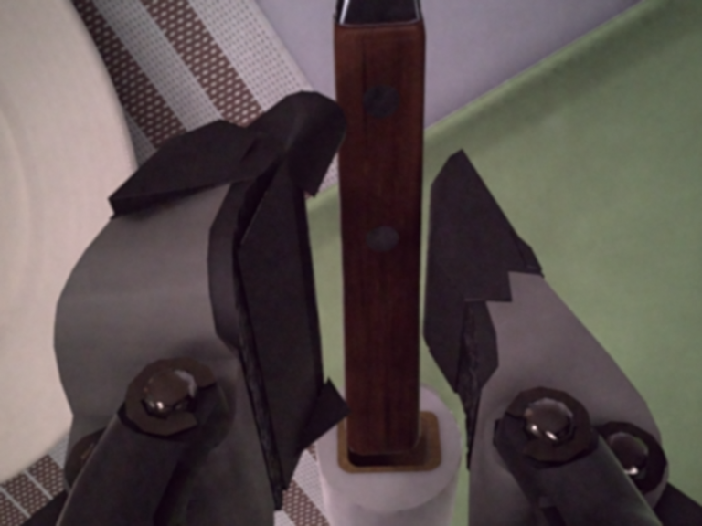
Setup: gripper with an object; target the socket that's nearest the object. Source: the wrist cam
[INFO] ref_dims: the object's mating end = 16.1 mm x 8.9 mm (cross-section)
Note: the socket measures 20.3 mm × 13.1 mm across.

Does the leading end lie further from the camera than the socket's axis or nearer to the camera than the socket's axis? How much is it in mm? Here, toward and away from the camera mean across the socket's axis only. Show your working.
Leading end at [382, 440], socket at [388, 441]
Gap along the axis ≈ 16.5 mm
Pushed straight in, it lands at [382, 472]
Its miss has a component of 31.2 px nearer to the camera
Scale that way ≈ 3.84 px/mm
Offset = 31.2 / 3.84 = 8.1 mm
Answer: 8.1 mm nearer

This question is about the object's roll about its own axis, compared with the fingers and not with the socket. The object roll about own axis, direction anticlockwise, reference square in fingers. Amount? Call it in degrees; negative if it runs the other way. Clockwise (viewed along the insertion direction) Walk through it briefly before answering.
Across its leading end, its midline runs from [351, 442] to [412, 438]
Square in the fingers, that would run from [351, 440] to [412, 439]
So it's rolled about 4° anticlockwise
Answer: 4

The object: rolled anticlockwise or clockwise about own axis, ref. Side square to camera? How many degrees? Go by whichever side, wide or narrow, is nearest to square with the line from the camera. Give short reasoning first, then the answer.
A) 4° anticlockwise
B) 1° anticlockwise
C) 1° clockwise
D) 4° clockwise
Across its leading end, its midline runs from [351, 442] to [412, 438]
Square to the camera, that would run from [351, 440] to [412, 440]
So it's rolled about 4° anticlockwise
Answer: A

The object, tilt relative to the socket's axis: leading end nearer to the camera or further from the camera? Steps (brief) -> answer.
If it were straight, the object would be seen about 27° from end-on
It's seen about 36° from end-on
Its back end leans 36 - 27 = 9° further from the camera, so its leading end points nearer to the camera
Answer: nearer

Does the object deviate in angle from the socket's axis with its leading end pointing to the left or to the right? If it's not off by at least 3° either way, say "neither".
neither

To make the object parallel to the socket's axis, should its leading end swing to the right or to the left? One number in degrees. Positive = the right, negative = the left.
0

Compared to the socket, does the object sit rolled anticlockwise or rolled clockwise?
anticlockwise

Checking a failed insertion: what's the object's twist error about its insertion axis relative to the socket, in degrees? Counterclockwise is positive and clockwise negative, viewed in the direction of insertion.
3°

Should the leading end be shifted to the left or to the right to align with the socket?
right

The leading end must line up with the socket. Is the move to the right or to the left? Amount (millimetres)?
1.5 mm right

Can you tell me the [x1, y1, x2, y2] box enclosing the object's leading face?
[350, 422, 414, 458]

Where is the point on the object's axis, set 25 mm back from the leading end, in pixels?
[381, 365]

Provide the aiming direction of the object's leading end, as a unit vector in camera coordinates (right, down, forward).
[0.03, 0.74, 0.67]

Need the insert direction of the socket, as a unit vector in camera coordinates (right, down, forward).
[0.04, 0.64, 0.77]

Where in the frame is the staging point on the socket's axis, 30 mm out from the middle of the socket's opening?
[387, 376]
